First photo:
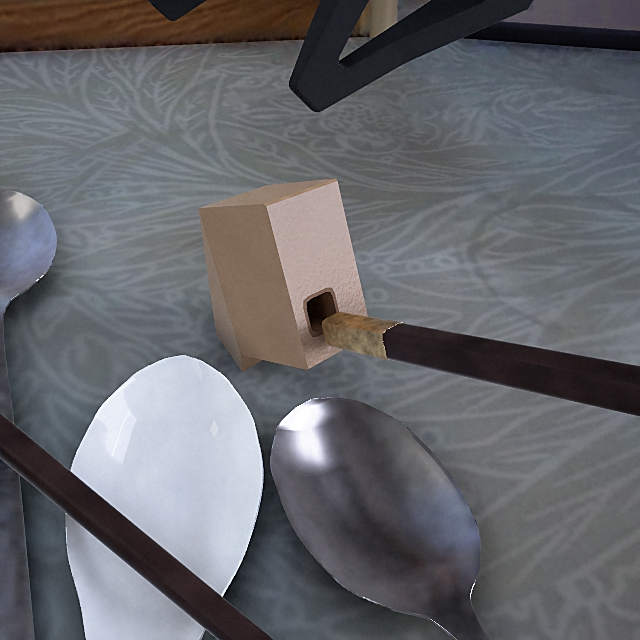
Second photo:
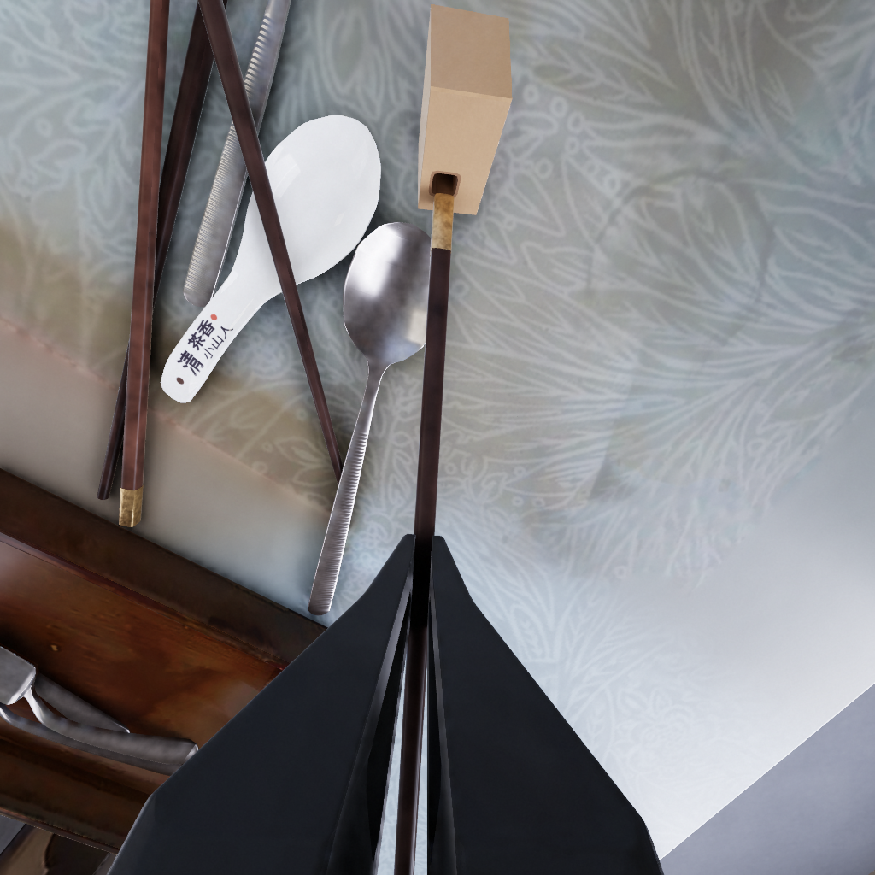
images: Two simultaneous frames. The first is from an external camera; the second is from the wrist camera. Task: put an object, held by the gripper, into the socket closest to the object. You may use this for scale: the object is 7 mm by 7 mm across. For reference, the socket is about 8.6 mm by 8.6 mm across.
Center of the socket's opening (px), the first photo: [322, 312]
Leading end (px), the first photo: [332, 328]
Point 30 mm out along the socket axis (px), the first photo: [415, 323]
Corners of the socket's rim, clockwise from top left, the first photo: [304, 301], [330, 289], [338, 322], [313, 335]
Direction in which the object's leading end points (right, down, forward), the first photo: [-0.61, -0.12, 0.79]
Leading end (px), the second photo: [443, 199]
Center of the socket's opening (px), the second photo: [444, 185]
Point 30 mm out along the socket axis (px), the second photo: [444, 263]
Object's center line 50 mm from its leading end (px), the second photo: [436, 331]
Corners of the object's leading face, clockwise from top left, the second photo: [434, 190], [455, 192], [452, 208], [432, 206]
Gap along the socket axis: 2 mm
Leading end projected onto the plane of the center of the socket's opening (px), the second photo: [443, 195]
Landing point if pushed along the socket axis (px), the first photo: [327, 327]
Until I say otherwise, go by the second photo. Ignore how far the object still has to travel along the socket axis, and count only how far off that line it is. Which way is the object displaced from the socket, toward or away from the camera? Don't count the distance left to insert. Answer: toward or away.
away
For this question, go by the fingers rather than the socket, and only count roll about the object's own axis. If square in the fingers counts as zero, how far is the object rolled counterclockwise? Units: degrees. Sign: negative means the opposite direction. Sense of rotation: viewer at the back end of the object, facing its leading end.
-5.5
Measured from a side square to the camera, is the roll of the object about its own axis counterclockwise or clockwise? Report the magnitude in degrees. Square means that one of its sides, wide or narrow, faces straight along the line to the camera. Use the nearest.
Clockwise, 4.7 degrees
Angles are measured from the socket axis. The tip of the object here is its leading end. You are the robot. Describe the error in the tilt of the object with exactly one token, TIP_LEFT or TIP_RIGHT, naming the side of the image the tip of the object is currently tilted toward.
TIP_RIGHT
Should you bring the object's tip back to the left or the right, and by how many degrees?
The left, 3.1°
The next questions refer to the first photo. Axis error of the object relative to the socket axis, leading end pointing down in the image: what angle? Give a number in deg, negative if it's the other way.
-1.9
